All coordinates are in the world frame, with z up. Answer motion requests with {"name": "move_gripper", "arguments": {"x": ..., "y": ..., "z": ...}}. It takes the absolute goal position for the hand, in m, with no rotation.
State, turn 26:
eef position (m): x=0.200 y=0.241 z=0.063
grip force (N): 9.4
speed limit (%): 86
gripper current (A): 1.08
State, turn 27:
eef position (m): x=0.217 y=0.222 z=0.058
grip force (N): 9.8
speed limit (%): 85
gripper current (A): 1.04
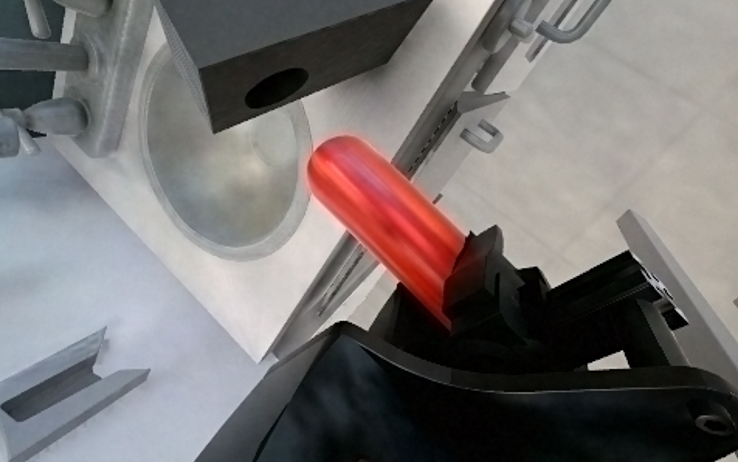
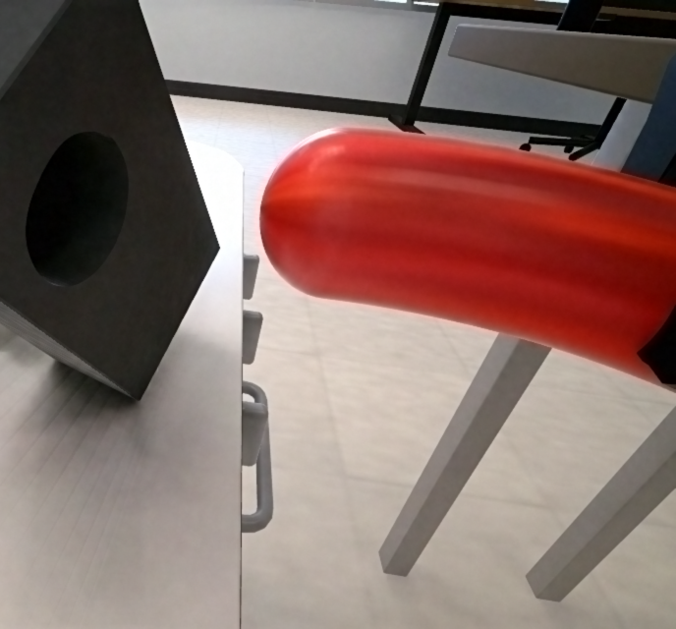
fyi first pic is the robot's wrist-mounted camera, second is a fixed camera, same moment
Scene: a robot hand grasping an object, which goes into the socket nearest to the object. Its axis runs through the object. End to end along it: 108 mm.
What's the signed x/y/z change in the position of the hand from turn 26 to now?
x=0.017 y=-0.019 z=-0.005
